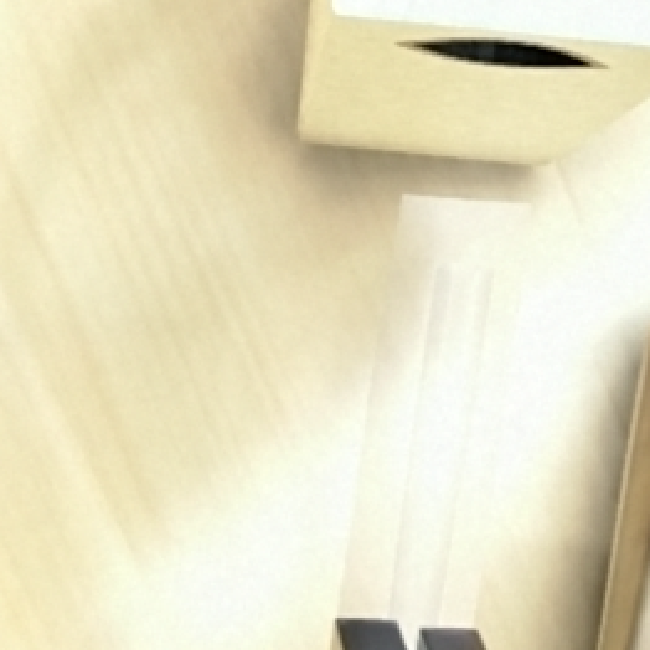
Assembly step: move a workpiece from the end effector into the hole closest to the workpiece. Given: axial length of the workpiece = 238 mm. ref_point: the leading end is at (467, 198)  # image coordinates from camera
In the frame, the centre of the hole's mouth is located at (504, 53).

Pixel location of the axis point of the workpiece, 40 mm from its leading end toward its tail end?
(415, 559)
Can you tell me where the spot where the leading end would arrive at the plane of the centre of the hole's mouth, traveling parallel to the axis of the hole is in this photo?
(483, 64)
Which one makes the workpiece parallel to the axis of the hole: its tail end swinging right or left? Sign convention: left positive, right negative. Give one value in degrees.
-1
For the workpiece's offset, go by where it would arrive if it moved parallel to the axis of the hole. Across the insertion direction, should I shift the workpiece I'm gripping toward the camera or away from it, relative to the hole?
I should shift it toward the camera.
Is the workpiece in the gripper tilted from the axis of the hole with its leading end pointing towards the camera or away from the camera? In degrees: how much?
towards, 14 degrees
